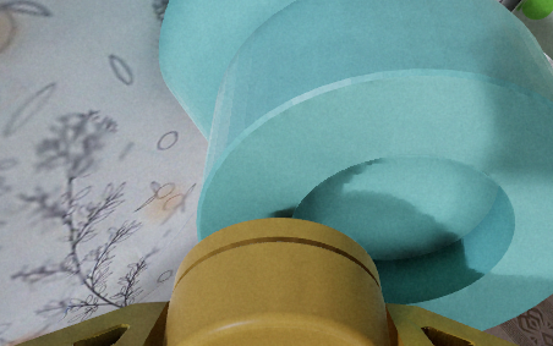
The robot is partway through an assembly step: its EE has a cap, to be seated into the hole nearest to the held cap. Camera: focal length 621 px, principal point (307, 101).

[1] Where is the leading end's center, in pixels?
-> (277, 290)
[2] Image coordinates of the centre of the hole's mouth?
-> (400, 238)
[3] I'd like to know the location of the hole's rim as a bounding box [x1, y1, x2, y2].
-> [287, 155, 514, 304]
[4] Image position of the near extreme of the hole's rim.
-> (402, 155)
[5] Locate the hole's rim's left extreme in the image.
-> (287, 244)
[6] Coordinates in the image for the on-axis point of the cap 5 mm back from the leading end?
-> (277, 319)
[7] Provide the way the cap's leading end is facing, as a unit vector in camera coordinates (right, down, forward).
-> [-0.03, -0.55, 0.83]
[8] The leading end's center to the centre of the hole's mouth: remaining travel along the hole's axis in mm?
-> 9.6 mm
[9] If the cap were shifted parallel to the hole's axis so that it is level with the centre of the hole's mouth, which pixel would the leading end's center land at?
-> (279, 238)
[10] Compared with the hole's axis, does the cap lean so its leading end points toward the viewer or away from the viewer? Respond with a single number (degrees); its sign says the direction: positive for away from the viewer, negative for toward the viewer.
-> 4
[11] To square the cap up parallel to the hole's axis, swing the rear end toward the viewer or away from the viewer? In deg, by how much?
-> Away, 4 deg
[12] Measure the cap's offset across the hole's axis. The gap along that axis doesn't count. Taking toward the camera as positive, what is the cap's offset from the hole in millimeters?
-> 1.6 mm
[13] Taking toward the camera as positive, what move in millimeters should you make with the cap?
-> -1.6 mm
